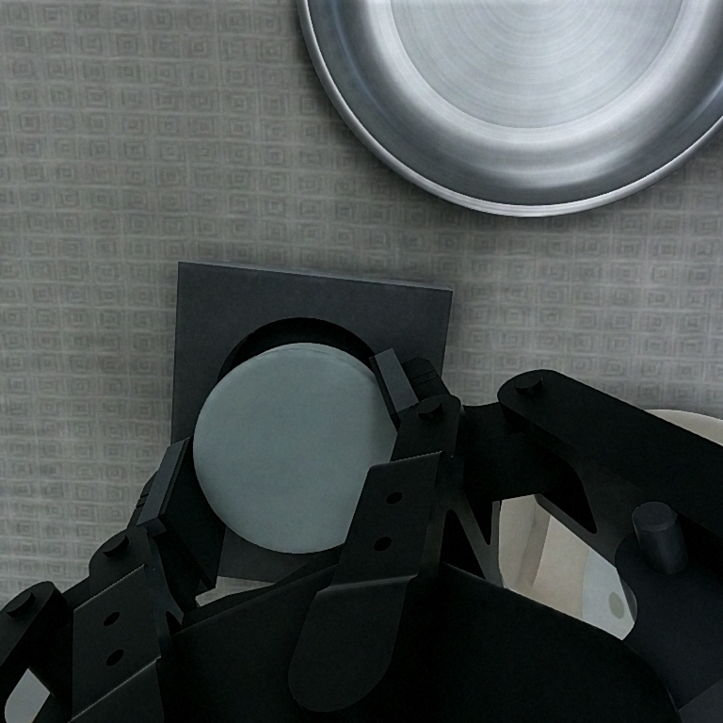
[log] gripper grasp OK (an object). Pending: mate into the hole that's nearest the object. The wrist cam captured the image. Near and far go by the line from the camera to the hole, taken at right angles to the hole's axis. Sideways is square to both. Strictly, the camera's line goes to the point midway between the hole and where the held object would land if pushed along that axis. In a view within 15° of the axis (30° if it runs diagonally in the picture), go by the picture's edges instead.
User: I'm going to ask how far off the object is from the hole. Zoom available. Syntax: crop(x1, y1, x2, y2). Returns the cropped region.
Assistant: crop(70, 200, 460, 590)
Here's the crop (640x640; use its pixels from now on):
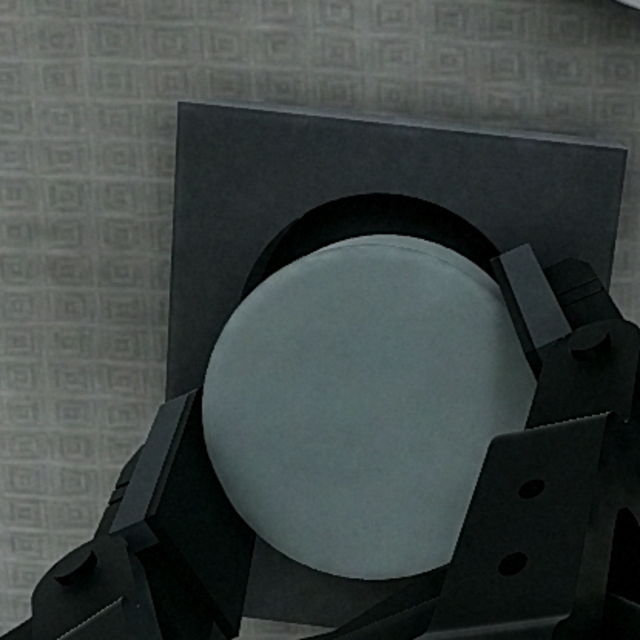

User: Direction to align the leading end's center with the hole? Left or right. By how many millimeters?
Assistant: Left, 4.1 mm

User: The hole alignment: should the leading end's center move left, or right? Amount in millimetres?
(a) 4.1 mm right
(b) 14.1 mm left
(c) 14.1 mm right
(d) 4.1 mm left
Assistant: d

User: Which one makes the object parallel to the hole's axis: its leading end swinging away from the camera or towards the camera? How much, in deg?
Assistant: Towards, 5.9°

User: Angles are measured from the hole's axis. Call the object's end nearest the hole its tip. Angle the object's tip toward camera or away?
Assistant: toward

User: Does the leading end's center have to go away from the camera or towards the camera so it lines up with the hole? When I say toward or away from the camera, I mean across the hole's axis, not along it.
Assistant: Towards

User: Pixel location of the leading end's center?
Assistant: (386, 383)

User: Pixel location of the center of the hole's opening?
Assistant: (382, 340)

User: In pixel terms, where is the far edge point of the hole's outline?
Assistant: (320, 464)

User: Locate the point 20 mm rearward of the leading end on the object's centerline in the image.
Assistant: (373, 412)

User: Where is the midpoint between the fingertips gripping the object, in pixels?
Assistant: (372, 381)

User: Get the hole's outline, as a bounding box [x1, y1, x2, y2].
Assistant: [237, 194, 530, 479]

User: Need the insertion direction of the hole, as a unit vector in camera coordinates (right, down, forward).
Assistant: [0.05, -0.19, 0.98]

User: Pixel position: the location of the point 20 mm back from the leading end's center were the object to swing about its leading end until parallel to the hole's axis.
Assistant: (368, 424)

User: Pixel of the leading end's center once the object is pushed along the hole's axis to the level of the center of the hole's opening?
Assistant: (393, 368)
